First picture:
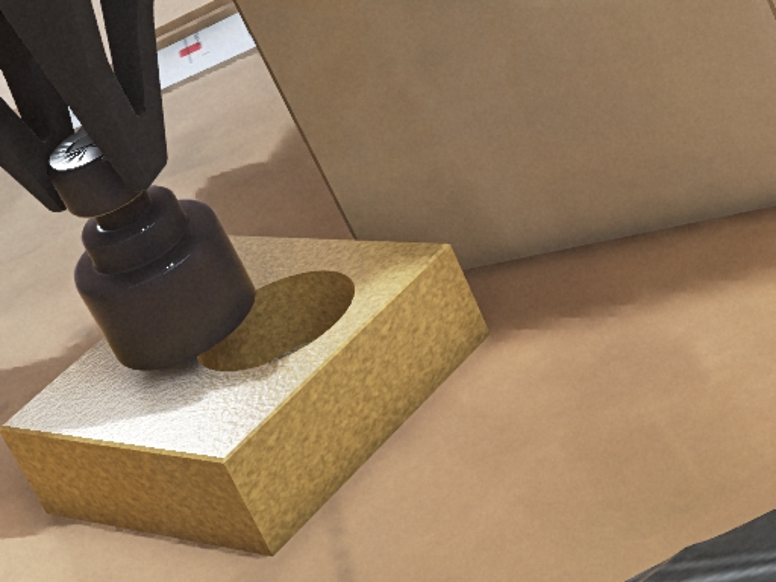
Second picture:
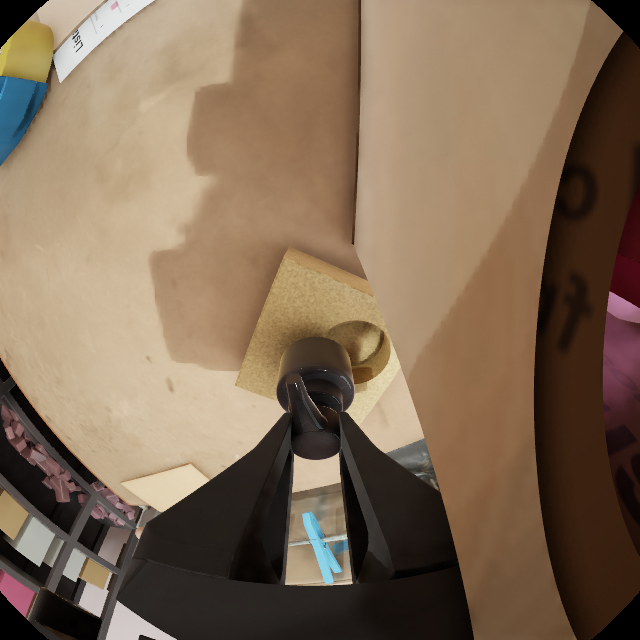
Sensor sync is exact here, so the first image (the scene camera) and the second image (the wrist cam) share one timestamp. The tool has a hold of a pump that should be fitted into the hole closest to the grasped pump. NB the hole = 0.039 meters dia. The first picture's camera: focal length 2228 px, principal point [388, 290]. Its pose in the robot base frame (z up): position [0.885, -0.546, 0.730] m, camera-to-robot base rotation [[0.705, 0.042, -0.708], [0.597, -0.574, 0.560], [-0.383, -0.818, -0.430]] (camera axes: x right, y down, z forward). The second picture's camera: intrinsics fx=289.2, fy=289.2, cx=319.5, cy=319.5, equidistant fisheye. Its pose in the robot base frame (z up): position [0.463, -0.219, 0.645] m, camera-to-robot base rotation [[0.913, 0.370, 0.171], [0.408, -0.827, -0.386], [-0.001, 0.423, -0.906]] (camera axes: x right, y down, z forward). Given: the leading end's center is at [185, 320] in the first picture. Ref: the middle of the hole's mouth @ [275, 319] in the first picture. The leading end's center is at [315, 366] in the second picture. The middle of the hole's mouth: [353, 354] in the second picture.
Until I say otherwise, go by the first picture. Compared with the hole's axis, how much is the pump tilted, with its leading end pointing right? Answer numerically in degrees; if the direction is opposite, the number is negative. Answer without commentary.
1
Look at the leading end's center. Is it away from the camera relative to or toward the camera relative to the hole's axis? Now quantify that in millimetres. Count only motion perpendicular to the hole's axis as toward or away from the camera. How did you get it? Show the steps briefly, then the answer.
The first picture: leading end at [185, 320], hole at [275, 319]
The second picture: leading end at [315, 366], hole at [353, 354]
Let g be the gap along the axis, d the offset away from the first picture's camera, and s the offset to the right in the first picture
s ≈ -18.2 mm
In the first picture it looks 9.0 mm out along the axis: 0.91 g + 0.42 d + 0.01 s = 9.0
In the second picture it looks 2.2 mm out along the axis: 0.54 g - 0.79 d - 0.28 s = 2.2
Solving: g = 6.4 mm, d = 8.0 mm
So: Away, 8.0 mm
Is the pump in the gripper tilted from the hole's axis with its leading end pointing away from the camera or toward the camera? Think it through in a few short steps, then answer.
If it were straight, the pump would be seen about 66° from end-on
It's seen about 62° from end-on
Its tail end leans 66 - 62 = 4° toward the camera, so its leading end points away from the camera
So: Away
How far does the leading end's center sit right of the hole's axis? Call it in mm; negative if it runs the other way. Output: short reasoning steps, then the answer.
Leading end at [185, 320], hole at [275, 319]
Gap along the axis ≈ 6.4 mm
Pushed straight in, it lands at [196, 343]
Its miss has a component of 80.3 px left
Scale that way ≈ 4.42 px/mm
Offset = 80.3 / 4.42 = 18.2 mm
So: -18.2
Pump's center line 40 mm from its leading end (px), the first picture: [106, 178]
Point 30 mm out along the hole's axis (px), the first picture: [219, 209]
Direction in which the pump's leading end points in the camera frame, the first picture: [0.38, 0.78, 0.49]
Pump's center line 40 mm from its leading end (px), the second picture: [315, 428]
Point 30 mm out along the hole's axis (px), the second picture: [360, 391]
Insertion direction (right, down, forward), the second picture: [0.00, -0.42, 0.91]
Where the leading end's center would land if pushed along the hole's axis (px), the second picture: [315, 359]
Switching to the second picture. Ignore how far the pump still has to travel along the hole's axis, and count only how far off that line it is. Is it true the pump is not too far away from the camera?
No
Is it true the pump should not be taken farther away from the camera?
Yes
